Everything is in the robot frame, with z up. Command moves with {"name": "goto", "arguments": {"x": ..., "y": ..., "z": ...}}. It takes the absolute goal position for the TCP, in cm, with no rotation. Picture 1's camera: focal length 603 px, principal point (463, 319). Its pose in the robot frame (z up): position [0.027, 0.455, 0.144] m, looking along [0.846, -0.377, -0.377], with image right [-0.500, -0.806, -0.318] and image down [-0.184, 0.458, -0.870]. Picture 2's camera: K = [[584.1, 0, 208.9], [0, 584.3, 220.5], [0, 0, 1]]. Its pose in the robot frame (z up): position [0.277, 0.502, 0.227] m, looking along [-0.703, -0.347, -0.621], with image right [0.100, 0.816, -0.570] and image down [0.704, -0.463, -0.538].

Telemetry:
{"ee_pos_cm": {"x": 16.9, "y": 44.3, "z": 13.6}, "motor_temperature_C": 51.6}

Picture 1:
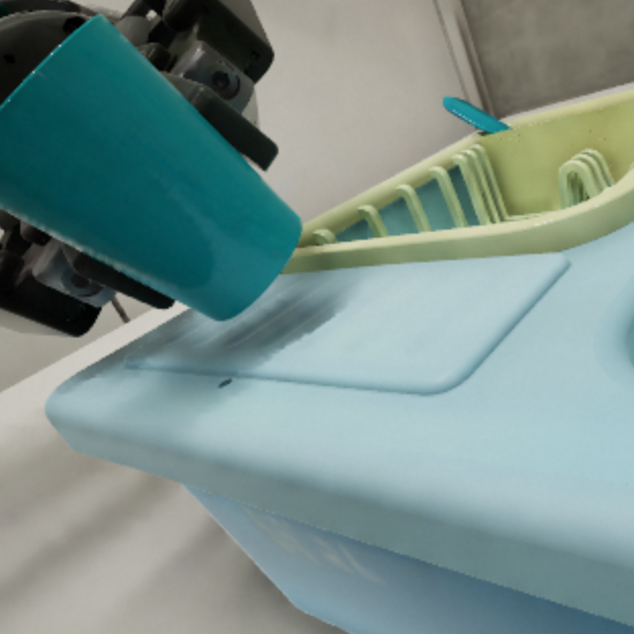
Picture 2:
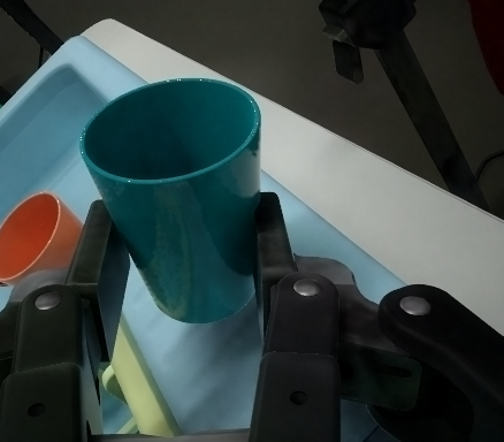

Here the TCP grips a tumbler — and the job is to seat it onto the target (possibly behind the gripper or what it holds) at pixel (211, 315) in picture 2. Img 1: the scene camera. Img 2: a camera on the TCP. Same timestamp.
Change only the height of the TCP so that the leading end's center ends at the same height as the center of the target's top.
{"name": "goto", "arguments": {"x": 16.9, "y": 44.3, "z": 12.1}}
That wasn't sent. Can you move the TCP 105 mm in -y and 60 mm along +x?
{"name": "goto", "arguments": {"x": 22.9, "y": 33.8, "z": 13.6}}
